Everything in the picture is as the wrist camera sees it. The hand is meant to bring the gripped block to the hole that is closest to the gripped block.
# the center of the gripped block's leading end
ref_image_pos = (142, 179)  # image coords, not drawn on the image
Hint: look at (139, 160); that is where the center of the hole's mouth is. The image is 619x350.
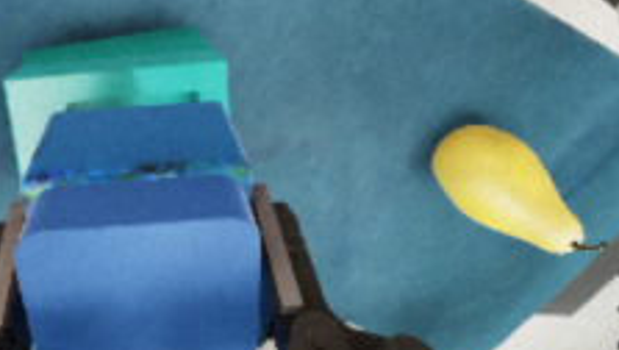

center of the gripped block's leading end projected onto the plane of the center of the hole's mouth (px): (141, 142)
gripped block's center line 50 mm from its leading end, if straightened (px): (145, 262)

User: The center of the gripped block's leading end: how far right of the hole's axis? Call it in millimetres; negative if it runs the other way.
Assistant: +1.2

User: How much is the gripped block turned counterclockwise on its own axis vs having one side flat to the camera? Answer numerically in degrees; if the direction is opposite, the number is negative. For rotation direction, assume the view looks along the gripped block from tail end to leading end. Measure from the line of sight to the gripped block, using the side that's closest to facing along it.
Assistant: +4

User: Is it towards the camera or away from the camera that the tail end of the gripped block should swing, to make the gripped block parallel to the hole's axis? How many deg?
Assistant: towards, 8°

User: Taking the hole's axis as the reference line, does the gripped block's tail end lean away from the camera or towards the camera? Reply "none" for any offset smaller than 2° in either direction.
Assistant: away

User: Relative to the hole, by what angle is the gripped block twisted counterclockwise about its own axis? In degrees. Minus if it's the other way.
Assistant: -1

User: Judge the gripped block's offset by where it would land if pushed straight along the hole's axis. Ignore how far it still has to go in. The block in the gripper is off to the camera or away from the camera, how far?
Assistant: To the camera, 9.3 mm.

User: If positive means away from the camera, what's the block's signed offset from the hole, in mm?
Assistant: -9.3 mm
